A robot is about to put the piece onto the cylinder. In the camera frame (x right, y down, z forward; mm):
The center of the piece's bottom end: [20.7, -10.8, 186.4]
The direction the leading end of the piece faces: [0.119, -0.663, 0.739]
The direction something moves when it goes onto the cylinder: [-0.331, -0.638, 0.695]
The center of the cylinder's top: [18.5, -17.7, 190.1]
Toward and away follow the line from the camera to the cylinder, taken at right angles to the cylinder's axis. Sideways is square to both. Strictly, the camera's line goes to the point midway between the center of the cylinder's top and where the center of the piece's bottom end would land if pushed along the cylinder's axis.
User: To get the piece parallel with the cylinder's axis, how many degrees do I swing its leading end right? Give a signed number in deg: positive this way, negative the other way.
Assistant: -22

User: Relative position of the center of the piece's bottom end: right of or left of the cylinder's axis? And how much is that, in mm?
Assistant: 1.6 mm left

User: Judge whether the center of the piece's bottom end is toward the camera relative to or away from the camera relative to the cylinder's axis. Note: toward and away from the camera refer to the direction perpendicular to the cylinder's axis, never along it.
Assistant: Away

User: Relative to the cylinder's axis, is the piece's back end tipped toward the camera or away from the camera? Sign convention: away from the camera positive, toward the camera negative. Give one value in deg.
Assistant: -14
